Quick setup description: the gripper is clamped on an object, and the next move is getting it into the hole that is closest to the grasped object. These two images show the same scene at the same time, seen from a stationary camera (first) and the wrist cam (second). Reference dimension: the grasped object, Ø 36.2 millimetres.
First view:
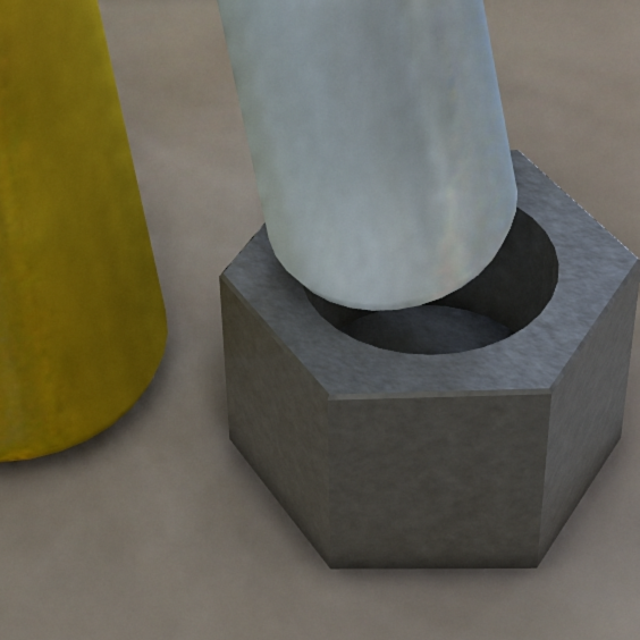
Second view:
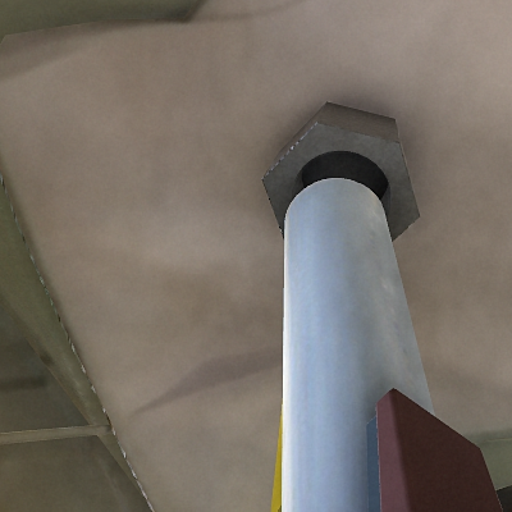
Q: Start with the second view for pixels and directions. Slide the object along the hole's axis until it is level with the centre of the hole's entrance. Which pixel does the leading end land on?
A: (336, 212)
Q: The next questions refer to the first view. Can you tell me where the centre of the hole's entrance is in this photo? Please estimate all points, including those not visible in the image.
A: (428, 266)
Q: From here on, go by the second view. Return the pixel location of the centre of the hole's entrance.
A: (341, 198)
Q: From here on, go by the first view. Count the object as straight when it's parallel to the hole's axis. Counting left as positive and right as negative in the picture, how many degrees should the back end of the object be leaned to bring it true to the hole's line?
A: -8°
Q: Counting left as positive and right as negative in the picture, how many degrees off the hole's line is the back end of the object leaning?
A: 8°
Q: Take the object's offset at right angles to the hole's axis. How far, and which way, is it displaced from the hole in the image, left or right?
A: 5.1 mm left
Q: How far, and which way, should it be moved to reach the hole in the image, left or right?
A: 5.1 mm right
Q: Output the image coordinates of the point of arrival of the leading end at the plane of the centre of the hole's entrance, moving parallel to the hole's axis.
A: (393, 250)
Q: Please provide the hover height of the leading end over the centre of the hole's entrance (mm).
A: 5.2 mm
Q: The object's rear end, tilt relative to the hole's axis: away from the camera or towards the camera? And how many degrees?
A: towards, 6°
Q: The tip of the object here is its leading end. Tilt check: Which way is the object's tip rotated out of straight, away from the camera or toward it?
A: The tip is rotated 6° away from the camera.
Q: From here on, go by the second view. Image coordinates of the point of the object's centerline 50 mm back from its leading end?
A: (346, 316)
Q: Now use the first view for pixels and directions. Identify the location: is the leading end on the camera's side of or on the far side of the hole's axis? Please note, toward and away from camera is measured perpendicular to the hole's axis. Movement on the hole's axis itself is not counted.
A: far side
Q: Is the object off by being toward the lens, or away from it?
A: Away from the lens, 3.3 mm.
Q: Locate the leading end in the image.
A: (393, 224)
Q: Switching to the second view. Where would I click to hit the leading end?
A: (334, 218)
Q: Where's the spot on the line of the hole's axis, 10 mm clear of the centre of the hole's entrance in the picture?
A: (339, 209)
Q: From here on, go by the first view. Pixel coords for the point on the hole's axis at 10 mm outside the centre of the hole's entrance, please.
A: (429, 214)
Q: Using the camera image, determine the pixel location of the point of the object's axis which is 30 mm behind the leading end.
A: (364, 74)
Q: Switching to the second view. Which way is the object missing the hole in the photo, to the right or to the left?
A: It's missing it to the left.
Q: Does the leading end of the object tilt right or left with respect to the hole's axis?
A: left
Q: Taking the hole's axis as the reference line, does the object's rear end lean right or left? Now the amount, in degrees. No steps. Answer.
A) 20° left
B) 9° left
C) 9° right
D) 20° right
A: C
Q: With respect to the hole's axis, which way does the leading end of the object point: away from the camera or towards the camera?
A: towards
